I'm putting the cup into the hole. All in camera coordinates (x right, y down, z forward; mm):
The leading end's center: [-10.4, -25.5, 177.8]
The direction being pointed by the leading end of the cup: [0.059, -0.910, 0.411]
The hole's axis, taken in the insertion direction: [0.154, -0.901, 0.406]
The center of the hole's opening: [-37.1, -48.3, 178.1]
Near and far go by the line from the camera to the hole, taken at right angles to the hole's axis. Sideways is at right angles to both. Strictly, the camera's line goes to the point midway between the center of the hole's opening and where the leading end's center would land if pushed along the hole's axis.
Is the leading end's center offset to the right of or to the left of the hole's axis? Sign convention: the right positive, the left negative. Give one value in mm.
+31.0

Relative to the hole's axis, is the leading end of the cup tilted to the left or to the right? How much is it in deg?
5° left

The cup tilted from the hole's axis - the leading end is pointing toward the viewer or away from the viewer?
away
